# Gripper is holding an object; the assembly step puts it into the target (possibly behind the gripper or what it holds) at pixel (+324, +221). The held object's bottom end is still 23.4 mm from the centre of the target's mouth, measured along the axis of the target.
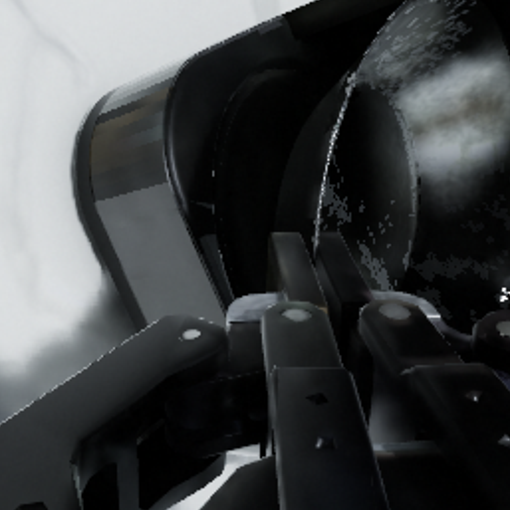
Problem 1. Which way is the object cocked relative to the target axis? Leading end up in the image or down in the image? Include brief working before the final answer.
Leading end at x=354, y=221
30 mm back along its center line: x=447, y=233
If it were straight, that would be at x=446, y=205
The difference has a component of 28.0 px down in the image
At about 3.56 px/mm, that's 28.0 / 3.56 = 7.9 mm
Its tail end leans asin(7.9 / 30) = 15° that way, so its leading end points up in the image
Answer: up
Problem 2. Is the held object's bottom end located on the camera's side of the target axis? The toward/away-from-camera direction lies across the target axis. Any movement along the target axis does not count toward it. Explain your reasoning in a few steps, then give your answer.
Leading end at x=354, y=221, target at x=324, y=221
Gap along the axis ≈ 23.4 mm
Pushed straight in, it lands at x=293, y=232
Its miss has a component of 33.2 px towards the camera
Scale that way ≈ 1.64 px/mm
Offset = 33.2 / 1.64 = 20.2 mm
Answer: yes
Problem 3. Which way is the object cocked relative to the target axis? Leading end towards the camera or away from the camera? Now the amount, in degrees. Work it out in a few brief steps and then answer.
If it were straight, the object would be seen about 60° from end-on
It's seen about 59° from end-on
Its tail end leans 60 - 59 = 1° towards the camera, so its leading end points away from the camera
Answer: away, 1 degree
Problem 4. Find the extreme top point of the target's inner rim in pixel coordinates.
x=293, y=58
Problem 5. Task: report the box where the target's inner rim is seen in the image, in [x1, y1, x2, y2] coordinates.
[214, 58, 406, 392]
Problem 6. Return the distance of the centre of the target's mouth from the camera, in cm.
25.7 cm
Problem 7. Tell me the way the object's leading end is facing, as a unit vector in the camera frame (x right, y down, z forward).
[-0.73, -0.10, 0.68]
